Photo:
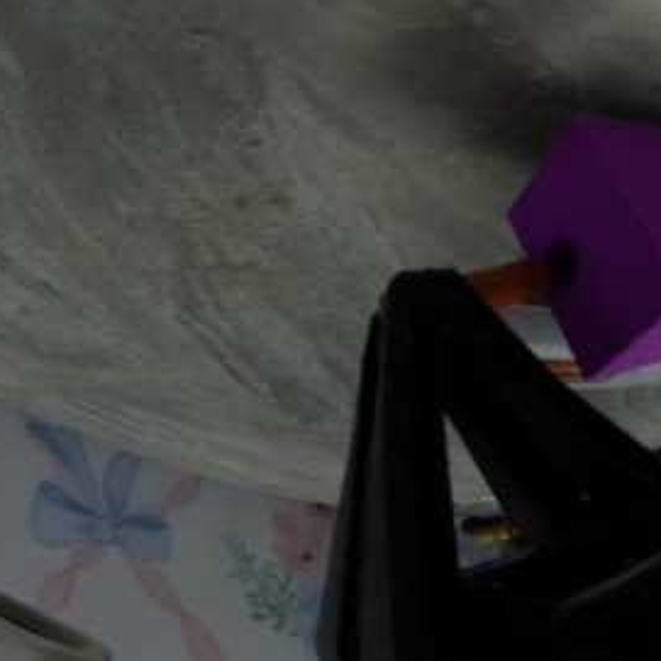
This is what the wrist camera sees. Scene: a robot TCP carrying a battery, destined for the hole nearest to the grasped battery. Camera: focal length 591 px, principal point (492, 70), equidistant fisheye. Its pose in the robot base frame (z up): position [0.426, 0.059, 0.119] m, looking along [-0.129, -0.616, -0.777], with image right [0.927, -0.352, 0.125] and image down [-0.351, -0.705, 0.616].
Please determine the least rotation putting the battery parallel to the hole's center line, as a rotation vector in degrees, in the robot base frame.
[-8, -7, -1]

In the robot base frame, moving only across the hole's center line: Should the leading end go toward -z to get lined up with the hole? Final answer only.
no

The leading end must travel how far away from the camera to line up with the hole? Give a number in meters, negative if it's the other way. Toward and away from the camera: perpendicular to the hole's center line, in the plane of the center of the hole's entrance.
-0.0067

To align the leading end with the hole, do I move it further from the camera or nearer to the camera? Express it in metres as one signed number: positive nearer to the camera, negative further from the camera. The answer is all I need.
0.0067

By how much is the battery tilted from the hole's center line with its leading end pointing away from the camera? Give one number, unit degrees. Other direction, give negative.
4

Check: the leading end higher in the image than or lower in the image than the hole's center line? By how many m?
lower, 0.0025 m
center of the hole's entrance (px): (560, 263)
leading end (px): (538, 275)
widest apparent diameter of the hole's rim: 52 px
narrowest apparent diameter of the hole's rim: 34 px
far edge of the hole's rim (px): (544, 265)
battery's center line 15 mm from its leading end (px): (492, 288)
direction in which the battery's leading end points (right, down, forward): [0.77, 0.01, 0.64]
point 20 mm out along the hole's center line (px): (493, 267)
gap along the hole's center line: 0.0020 m
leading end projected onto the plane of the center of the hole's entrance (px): (544, 274)
